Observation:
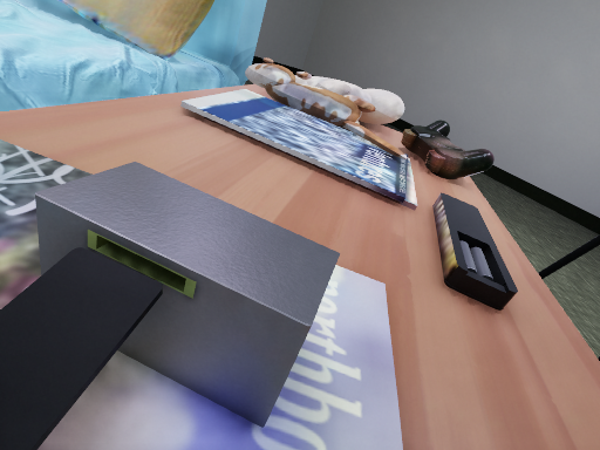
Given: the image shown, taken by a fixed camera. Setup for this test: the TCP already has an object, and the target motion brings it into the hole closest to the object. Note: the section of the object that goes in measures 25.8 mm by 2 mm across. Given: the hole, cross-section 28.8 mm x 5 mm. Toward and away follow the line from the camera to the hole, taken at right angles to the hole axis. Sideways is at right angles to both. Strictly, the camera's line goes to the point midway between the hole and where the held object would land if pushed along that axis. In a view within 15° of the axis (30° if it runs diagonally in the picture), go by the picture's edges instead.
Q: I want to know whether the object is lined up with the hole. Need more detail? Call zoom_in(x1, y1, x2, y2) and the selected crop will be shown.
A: zoom_in(0, 130, 320, 450)
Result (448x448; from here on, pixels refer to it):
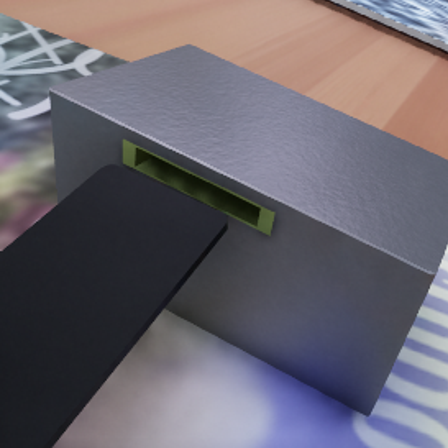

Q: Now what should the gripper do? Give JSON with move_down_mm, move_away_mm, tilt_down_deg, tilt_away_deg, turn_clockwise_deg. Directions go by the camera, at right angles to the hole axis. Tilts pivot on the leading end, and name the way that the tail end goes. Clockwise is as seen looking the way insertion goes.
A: {"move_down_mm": 2.0, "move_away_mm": 3.3, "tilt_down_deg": -11, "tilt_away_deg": -12, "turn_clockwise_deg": 2}

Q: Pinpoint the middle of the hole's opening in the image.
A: (195, 186)

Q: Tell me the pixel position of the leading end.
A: (170, 190)

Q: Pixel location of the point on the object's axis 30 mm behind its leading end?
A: (13, 349)

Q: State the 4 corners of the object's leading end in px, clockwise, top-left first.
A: (108, 161), (232, 214), (233, 220), (112, 168)

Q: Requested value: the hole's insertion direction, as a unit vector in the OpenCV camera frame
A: [0.29, -0.39, 0.87]

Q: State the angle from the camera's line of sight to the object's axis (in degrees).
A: 66°

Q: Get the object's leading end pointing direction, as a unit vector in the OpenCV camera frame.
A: [0.33, -0.62, 0.71]

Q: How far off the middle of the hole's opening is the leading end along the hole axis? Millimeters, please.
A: 7 mm

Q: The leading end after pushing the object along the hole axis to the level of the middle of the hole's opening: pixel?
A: (199, 172)

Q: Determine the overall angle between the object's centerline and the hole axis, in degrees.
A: 17°
